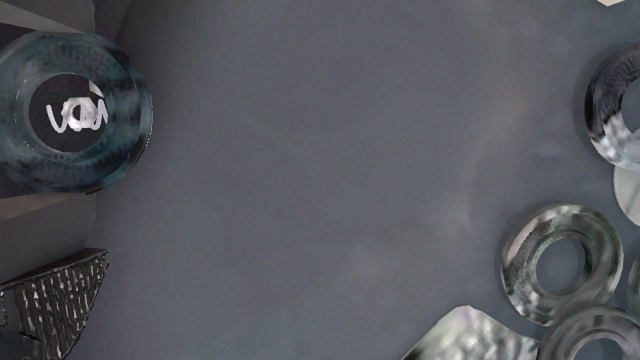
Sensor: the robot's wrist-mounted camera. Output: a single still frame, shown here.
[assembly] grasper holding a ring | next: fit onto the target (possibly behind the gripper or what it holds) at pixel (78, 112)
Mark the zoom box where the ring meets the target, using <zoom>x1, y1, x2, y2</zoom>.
<zoom>0, 0, 280, 280</zoom>
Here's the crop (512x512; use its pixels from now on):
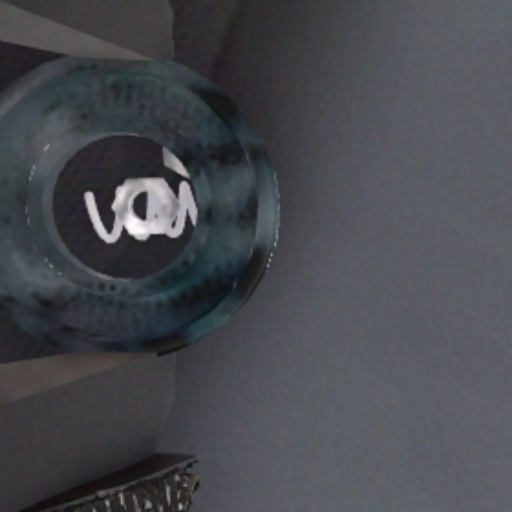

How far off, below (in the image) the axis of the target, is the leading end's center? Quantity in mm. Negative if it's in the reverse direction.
+0.4

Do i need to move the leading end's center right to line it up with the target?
Yes

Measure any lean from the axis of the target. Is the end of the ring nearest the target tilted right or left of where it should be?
right

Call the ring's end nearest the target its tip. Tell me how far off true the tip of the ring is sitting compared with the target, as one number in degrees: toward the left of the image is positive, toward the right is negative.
-4°

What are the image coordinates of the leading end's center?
(128, 207)

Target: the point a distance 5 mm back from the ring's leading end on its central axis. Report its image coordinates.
(120, 206)

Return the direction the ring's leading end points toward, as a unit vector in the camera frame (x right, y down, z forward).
[-0.14, -0.08, 0.99]

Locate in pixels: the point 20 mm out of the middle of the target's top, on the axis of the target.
(121, 205)

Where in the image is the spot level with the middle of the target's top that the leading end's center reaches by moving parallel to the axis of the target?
(132, 207)
